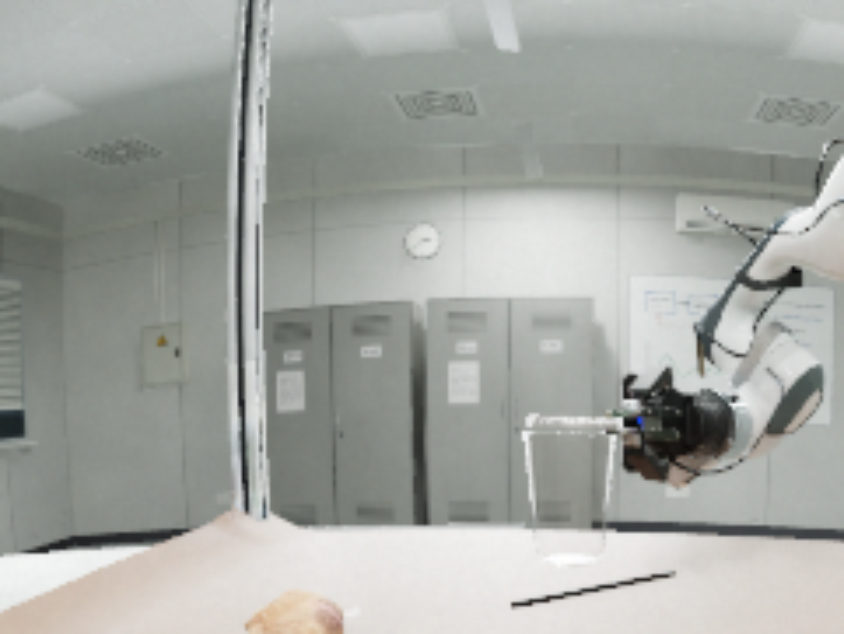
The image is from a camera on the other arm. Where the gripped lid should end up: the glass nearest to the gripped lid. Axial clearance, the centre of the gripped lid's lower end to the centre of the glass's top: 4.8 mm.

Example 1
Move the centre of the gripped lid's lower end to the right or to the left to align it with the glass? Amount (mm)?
Unclear from this view: somewhere between 13.0 mm left and 3.0 mm right. I'd look again from closer, or from another side.
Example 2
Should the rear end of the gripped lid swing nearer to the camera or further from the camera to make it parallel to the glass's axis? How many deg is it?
1° further
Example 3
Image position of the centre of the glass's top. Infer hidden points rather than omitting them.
(569, 431)
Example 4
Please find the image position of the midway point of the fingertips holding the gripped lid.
(614, 423)
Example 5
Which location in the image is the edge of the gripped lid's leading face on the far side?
(574, 426)
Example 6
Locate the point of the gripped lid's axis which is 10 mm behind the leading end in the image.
(575, 418)
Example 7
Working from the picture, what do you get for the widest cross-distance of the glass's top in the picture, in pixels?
94
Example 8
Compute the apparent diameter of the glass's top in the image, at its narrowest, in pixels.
2
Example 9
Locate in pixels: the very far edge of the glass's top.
(569, 431)
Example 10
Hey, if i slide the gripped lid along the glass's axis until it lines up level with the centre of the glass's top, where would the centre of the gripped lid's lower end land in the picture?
(575, 431)
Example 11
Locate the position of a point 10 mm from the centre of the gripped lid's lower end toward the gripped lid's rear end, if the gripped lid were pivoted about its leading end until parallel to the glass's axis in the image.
(575, 418)
